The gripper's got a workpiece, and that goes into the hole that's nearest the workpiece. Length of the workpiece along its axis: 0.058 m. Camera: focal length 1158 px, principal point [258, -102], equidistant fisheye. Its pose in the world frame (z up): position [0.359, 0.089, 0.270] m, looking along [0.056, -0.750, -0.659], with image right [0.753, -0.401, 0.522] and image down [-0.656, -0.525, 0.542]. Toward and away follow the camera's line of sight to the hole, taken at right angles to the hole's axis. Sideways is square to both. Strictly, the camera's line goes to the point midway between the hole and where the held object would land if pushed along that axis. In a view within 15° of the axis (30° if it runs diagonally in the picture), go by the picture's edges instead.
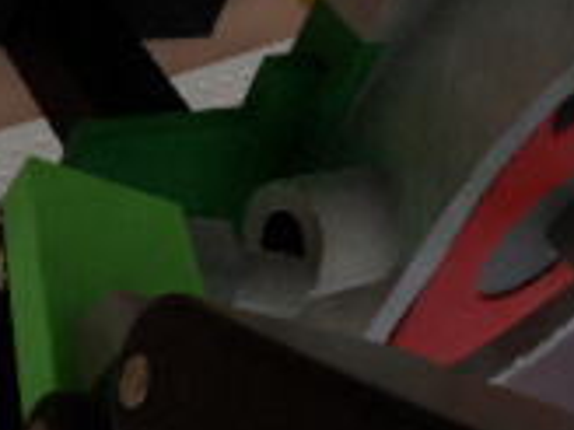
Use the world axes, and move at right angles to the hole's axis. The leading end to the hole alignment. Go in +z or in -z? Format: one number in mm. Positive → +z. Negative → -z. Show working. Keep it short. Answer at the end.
Move down in the image ≈ -7.3 mm, along [-0.48, -0.34, 0.81]
Move away from the camera ≈ 5.2 mm, along [-0.64, -0.49, -0.59]
z: -7.3 × 0.81 + 5.2 × -0.59 = -9.0 mm
Answer: -9.0
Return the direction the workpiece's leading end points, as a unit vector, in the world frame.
[0.41, -0.89, 0.19]
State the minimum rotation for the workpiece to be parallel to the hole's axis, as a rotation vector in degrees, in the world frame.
[8, 6, 11]
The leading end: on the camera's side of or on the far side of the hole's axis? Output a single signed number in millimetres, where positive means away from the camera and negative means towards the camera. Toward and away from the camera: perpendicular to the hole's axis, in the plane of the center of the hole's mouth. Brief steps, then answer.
Leading end at [290, 286], hole at [281, 241]
Gap along the axis ≈ 4.3 mm
Pushed straight in, it lands at [311, 282]
Its miss has a component of 20.9 px towards the camera
Scale that way ≈ 4.0 px/mm
Offset = 20.9 / 4.0 = 5.2 mm
Answer: -5.2
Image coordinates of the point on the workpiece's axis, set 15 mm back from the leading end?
[212, 276]
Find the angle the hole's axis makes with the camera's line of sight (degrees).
52°
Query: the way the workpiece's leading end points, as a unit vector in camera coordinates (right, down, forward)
[0.77, 0.30, 0.57]
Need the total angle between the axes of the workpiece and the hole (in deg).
15°
